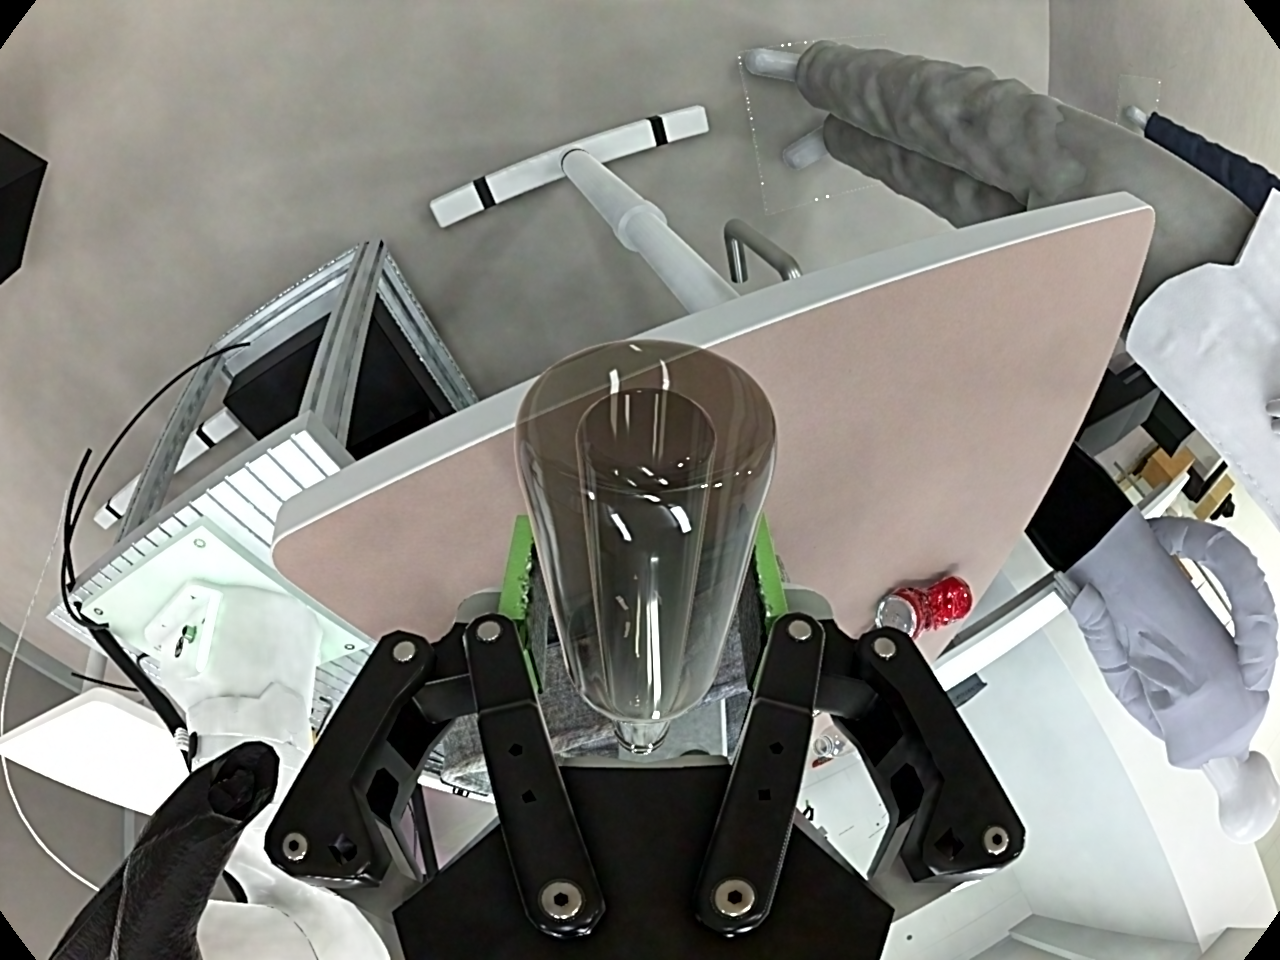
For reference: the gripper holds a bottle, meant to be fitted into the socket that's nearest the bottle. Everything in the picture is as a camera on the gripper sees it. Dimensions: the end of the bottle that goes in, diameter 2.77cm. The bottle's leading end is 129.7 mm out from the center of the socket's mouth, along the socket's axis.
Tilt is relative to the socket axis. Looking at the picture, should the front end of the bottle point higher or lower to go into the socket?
higher
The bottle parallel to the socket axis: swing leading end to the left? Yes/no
No
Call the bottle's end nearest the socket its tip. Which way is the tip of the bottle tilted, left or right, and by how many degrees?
Left, 13 degrees
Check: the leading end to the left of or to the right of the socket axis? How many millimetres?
4 mm left
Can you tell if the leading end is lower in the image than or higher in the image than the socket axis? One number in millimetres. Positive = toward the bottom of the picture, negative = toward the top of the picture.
0
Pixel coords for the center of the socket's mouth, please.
[688, 764]
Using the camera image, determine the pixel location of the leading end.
[641, 731]
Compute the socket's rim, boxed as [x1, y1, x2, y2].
[665, 742, 712, 787]
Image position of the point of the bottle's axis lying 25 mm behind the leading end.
[641, 715]
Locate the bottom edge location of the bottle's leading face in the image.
[641, 755]
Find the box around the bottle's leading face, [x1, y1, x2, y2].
[615, 707, 667, 755]
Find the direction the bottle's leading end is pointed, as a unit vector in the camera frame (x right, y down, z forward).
[0.00, 0.70, 0.72]
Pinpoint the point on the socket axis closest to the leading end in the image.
[649, 730]
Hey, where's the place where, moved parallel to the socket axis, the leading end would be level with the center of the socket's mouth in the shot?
[682, 765]
